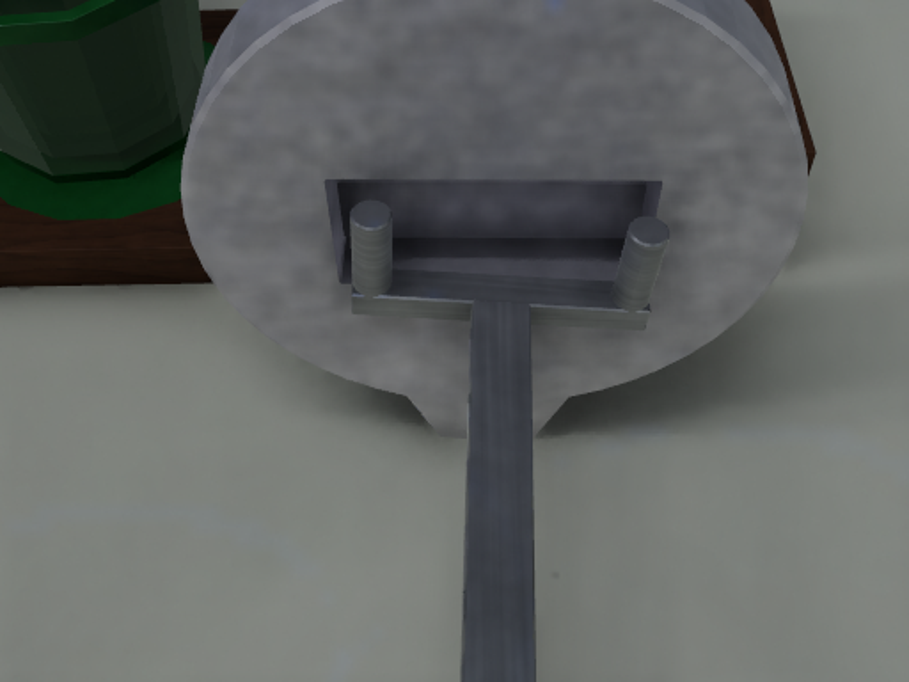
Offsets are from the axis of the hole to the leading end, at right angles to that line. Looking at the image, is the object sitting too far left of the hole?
No
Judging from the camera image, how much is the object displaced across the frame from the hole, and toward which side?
2 mm toward the right
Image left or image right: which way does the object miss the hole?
Image right
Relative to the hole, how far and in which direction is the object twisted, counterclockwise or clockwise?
It's twisted 4° clockwise.
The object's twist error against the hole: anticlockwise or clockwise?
The twist error is clockwise.
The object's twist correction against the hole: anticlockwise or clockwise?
The twist correction is anticlockwise.
